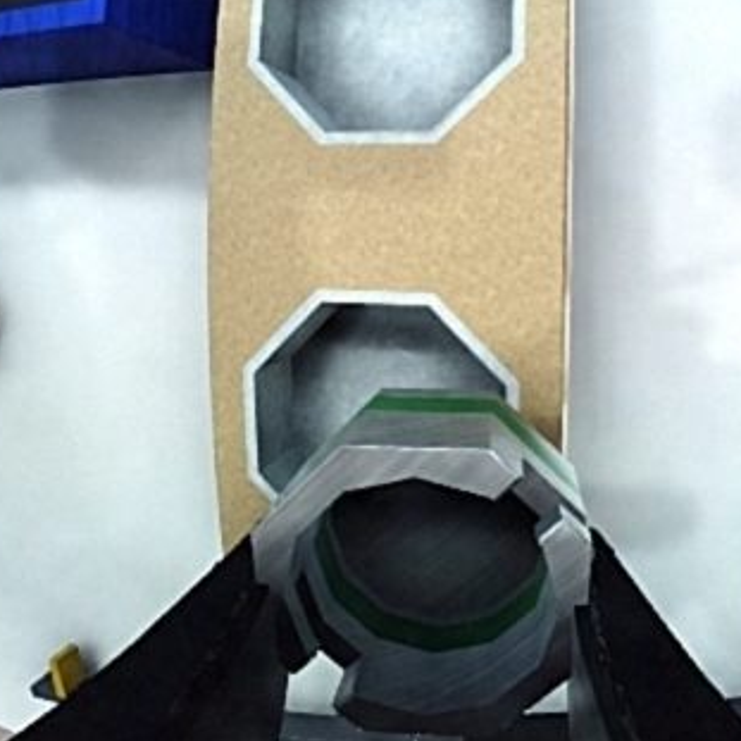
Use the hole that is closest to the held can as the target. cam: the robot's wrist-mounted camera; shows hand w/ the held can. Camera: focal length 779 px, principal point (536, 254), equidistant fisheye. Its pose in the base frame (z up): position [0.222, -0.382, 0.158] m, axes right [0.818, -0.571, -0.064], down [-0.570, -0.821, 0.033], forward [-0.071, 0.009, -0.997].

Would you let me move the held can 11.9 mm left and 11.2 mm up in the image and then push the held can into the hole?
No. Tilt the held can's tail end 5 degrees left, pivoting on its leading end. Then make that move, and guide it straight in.

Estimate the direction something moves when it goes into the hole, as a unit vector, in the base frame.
[0.00, 0.00, -1.00]

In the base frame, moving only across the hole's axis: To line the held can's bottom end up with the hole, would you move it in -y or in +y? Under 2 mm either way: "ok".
+y

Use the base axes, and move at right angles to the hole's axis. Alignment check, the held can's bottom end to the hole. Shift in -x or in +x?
-x

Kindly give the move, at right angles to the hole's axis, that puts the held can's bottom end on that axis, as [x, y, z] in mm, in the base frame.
[-3.4, 16.0, 0.0]

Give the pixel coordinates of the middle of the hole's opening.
(375, 433)

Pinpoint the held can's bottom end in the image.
(440, 515)

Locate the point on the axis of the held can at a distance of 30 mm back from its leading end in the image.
(419, 606)

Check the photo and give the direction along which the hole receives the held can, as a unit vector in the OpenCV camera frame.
[0.06, -0.03, 1.00]

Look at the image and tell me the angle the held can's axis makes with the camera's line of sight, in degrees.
23 degrees

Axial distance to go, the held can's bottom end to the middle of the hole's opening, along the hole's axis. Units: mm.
7.0 mm

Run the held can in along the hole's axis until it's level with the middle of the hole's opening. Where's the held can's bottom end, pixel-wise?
(447, 500)
